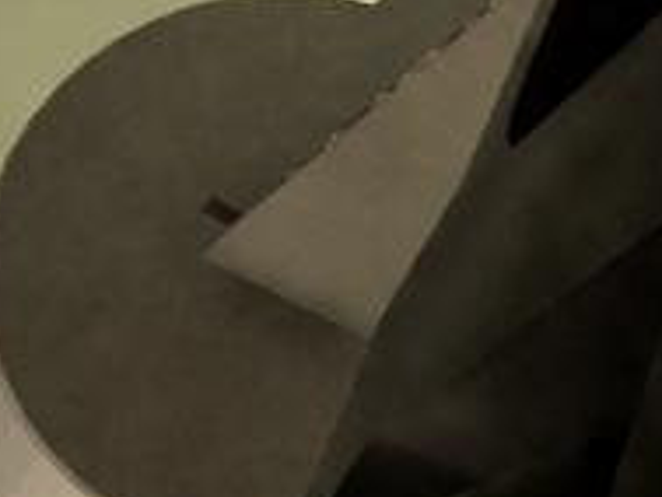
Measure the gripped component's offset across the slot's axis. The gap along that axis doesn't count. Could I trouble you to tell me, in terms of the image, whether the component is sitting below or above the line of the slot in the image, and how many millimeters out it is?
Below, 6.6 mm

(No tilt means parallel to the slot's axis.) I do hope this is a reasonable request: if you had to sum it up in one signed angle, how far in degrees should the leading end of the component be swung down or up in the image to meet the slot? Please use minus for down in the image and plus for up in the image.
-7°

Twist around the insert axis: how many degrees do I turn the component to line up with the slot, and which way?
6°, clockwise

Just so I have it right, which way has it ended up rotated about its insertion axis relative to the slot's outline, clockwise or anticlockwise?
Anticlockwise

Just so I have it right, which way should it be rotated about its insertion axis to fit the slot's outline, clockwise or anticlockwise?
Clockwise
